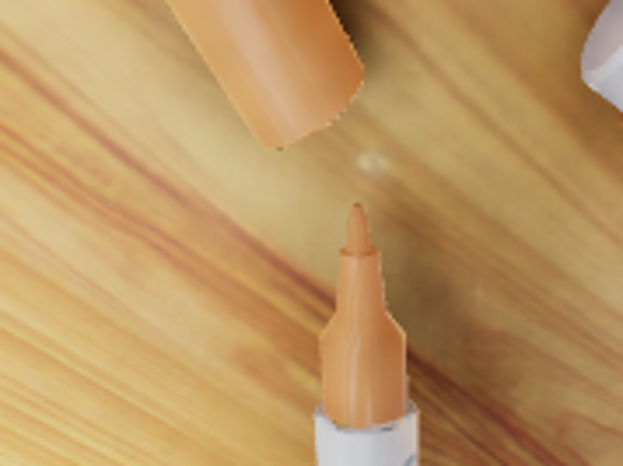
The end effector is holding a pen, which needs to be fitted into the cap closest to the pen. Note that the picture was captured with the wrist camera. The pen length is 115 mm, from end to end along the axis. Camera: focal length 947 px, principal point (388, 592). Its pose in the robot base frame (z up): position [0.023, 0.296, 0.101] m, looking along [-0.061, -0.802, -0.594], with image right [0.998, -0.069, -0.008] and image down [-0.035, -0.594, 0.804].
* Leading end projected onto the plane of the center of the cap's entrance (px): (303, 115)
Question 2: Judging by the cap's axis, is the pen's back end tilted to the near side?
Yes
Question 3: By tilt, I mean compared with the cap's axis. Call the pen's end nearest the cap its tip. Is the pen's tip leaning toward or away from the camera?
It's leaning away from the camera.
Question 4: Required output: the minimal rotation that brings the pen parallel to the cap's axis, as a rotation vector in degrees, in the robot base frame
[15, 7, 26]
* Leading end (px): (357, 203)
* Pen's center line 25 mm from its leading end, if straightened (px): (455, 365)
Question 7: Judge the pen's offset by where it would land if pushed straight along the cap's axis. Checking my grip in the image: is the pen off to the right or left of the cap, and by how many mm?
Left, 1.1 mm
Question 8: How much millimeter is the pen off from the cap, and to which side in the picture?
1.1 mm to the left
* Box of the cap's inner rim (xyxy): [266, 71, 358, 145]
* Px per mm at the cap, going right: 10.2
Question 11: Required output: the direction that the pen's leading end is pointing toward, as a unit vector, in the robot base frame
[0.04, 0.96, -0.28]
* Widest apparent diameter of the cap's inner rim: 111 px
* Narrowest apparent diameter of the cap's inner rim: 42 px
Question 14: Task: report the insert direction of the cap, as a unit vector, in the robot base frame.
[-0.41, 0.91, 0.00]
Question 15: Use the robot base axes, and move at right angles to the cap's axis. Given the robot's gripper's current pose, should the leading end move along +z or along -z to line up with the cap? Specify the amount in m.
-z, 0.0006 m
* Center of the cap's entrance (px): (311, 108)
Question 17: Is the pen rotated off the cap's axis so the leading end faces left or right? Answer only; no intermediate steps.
Right
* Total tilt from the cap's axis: 31°
